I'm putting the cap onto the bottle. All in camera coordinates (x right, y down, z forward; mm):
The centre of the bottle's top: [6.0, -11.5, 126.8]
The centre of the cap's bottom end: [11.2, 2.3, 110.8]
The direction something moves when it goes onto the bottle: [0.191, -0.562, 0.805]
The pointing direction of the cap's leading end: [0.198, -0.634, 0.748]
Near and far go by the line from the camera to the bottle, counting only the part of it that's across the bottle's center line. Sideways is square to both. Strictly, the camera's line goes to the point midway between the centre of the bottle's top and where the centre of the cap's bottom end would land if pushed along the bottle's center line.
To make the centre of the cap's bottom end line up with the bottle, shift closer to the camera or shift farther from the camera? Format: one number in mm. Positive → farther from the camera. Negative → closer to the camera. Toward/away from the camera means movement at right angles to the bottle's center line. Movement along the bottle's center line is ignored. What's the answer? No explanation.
-0.6
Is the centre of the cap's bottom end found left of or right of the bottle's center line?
Right
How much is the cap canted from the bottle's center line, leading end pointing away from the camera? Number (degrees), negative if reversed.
-5.3
